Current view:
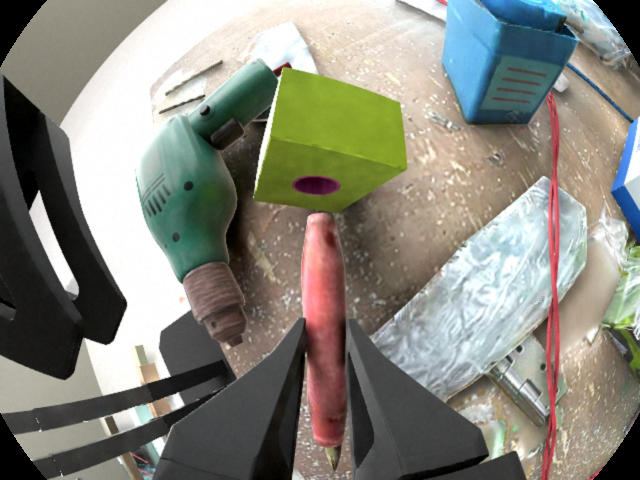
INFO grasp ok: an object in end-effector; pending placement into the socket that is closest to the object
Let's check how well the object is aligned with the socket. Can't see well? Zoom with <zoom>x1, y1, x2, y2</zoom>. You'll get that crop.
<zoom>210, 160, 470, 420</zoom>
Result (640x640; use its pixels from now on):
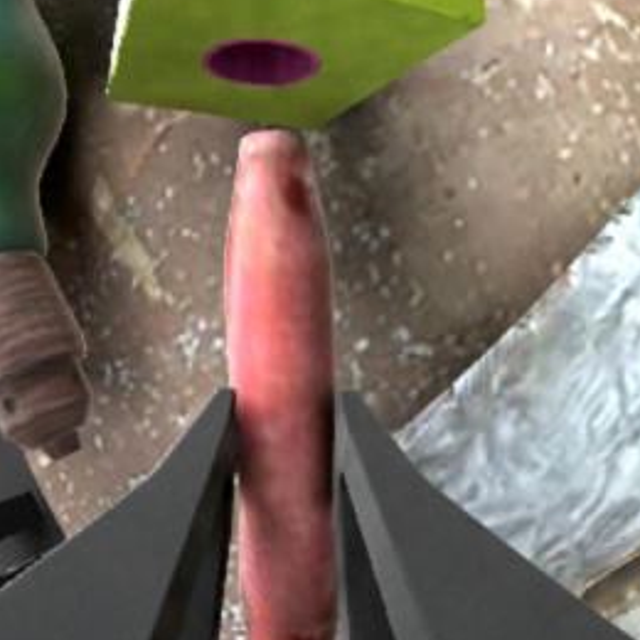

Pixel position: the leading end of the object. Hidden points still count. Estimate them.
(272, 140)

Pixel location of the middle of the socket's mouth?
(260, 64)

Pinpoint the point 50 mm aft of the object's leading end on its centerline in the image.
(279, 404)

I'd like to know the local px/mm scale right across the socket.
5.0

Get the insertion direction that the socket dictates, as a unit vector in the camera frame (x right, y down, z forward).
[0.05, -0.98, 0.17]

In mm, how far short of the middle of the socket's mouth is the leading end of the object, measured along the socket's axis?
15.5 mm

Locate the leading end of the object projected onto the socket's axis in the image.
(256, 139)

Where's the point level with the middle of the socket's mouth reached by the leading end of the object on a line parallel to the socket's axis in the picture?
(276, 65)

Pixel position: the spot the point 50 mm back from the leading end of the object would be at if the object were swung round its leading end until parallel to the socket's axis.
(257, 403)

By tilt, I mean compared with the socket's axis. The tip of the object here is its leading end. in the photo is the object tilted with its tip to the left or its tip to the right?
left

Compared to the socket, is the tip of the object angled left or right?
Left.
